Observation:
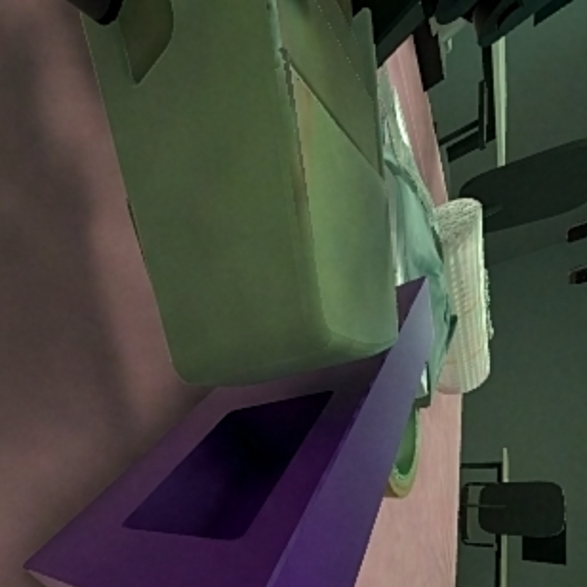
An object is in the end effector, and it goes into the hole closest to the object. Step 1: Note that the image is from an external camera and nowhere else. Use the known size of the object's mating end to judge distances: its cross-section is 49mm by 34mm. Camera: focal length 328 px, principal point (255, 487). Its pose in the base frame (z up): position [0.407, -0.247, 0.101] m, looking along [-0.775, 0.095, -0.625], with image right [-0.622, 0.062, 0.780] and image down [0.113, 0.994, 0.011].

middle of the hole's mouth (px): (233, 454)
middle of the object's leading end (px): (300, 373)
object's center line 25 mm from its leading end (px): (281, 253)
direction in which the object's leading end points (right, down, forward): [0.20, 0.95, 0.26]
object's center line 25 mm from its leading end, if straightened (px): (258, 253)
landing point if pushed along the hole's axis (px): (312, 405)

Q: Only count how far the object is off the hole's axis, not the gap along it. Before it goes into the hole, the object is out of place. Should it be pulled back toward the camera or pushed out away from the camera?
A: Pulled back

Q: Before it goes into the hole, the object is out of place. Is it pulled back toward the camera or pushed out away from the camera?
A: Pushed out

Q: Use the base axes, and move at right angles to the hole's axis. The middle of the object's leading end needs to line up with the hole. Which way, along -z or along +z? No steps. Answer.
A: -z

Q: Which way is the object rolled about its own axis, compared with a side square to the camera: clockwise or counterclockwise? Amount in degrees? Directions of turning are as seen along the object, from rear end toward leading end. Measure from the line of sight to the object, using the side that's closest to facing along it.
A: 28° clockwise

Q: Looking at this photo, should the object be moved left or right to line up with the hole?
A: It should be moved left.

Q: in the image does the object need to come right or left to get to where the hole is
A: left

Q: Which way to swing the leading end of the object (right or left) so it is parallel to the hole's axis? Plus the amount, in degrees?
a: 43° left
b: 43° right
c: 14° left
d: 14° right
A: d

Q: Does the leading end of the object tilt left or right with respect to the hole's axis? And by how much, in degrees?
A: 14° left

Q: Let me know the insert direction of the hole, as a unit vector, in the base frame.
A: [-0.57, 0.82, 0.00]

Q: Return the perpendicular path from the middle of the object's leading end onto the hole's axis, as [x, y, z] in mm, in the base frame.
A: [15.6, 10.8, -13.5]

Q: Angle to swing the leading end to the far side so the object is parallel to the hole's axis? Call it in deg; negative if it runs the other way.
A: 18

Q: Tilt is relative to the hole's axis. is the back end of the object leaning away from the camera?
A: yes

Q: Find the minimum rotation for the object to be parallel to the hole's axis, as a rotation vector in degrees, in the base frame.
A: [0, 0, 22]
